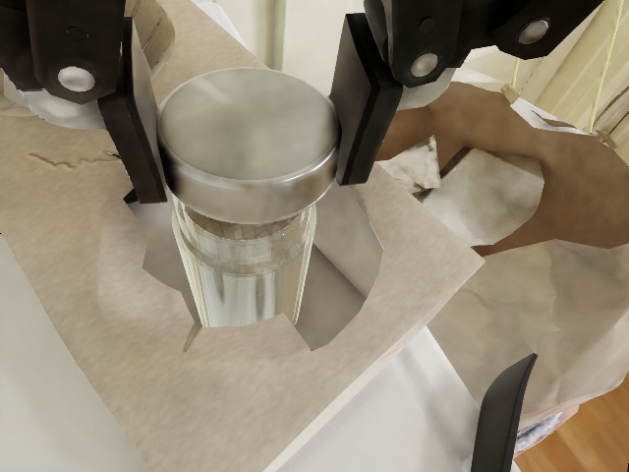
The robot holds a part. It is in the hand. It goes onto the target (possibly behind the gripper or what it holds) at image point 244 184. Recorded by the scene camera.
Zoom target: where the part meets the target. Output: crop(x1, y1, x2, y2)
crop(100, 50, 360, 310)
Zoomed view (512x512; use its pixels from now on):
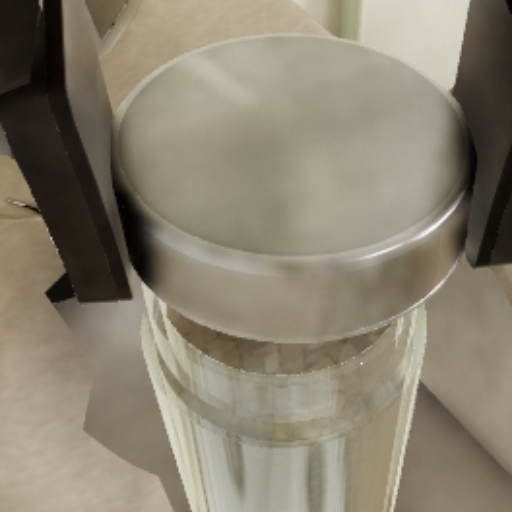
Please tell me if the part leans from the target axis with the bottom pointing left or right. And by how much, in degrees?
0.2 deg right
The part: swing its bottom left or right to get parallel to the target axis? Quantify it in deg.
0.2 deg left
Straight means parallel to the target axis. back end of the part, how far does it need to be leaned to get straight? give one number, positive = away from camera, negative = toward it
-7.5°
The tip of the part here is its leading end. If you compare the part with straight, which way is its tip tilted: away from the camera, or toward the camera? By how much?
Toward the camera, 7.5 degrees
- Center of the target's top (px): [284, 265]
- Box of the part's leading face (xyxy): [121, 108, 466, 345]
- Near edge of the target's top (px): [288, 386]
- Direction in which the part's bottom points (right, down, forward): [-0.08, 0.61, 0.78]
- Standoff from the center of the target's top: 10.2 mm
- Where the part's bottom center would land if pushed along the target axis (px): [299, 260]
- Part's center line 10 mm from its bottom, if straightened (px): [296, 160]
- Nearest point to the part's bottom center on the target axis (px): [281, 218]
